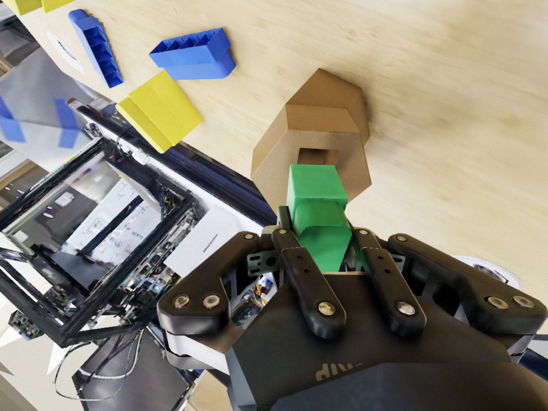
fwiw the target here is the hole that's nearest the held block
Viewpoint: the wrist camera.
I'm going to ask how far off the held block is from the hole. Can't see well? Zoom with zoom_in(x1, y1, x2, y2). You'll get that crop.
zoom_in(220, 140, 410, 330)
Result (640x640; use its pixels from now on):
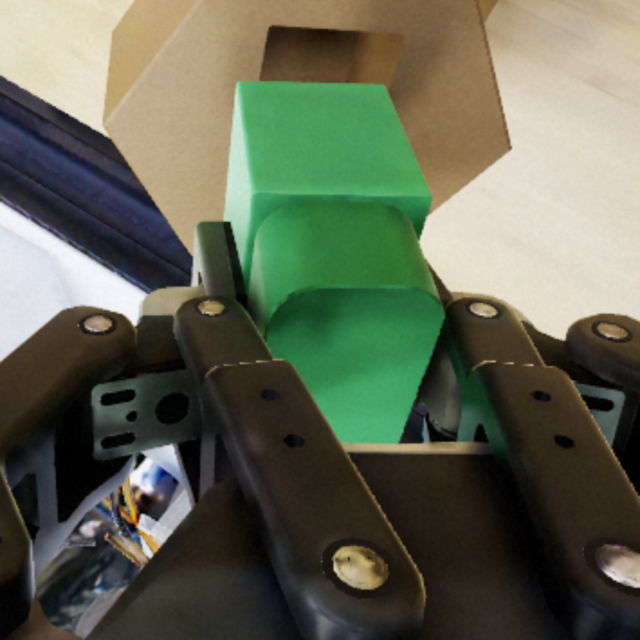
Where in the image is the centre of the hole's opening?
[310, 138]
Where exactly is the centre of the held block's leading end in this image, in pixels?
[292, 201]
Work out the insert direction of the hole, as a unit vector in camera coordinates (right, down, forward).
[-0.01, -0.70, 0.72]
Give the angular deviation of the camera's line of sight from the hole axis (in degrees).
39.3°
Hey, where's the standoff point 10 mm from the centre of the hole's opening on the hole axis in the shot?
[316, 163]
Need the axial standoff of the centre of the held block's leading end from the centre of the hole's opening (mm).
27.0 mm
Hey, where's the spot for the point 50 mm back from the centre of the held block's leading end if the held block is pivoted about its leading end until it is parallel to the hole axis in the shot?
[322, 383]
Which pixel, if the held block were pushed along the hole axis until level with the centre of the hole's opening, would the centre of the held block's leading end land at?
[280, 130]
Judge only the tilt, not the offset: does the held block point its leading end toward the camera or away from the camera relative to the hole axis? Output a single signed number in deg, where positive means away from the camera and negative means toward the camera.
4.0
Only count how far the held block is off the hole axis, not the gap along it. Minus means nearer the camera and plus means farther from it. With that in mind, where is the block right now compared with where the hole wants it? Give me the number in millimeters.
-4.8 mm
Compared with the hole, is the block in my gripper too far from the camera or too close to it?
It's too close to the camera.
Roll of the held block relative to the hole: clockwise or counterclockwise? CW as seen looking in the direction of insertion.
Counterclockwise
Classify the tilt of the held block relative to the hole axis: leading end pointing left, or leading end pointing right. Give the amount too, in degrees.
Left, 1.3°
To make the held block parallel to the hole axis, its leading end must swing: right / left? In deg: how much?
Right, 1.3°
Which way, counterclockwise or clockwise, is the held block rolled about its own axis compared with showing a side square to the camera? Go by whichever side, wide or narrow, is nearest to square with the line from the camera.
Clockwise
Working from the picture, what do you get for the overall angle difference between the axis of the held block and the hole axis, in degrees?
4.3°
